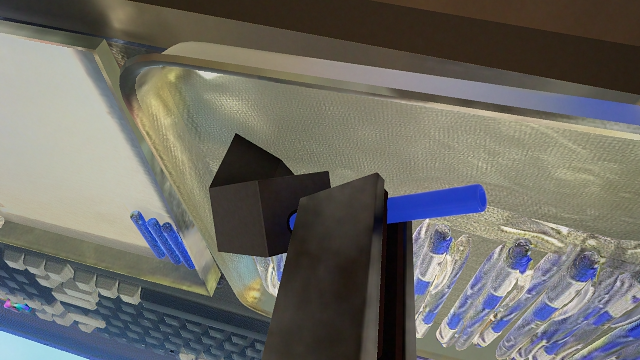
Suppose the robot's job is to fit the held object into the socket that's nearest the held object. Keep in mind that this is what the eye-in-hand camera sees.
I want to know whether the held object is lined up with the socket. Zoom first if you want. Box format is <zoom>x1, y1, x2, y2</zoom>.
<zoom>240, 170, 340, 270</zoom>
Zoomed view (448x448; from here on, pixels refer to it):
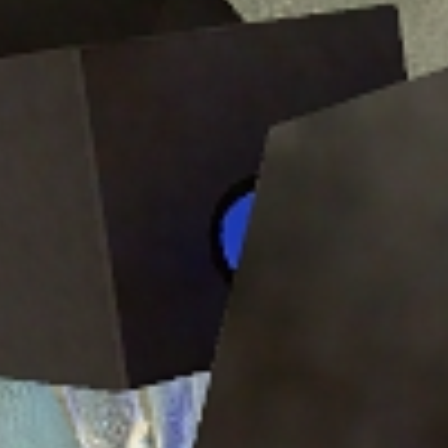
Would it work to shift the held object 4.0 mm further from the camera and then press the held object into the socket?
Not yet. Swing the held object's back end 6° toward the bottom of the picture and 15° nearer to the camera, pivoting on its leading end. Then make that move, and slide it straight in.
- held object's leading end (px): [240, 239]
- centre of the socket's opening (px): [262, 236]
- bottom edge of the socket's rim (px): [262, 300]
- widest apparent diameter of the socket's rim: 126 px
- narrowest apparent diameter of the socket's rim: 104 px
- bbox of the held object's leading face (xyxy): [211, 197, 269, 283]
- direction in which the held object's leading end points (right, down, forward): [-0.77, 0.16, 0.61]
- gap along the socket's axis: 3.5 mm
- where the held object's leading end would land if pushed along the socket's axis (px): [212, 240]
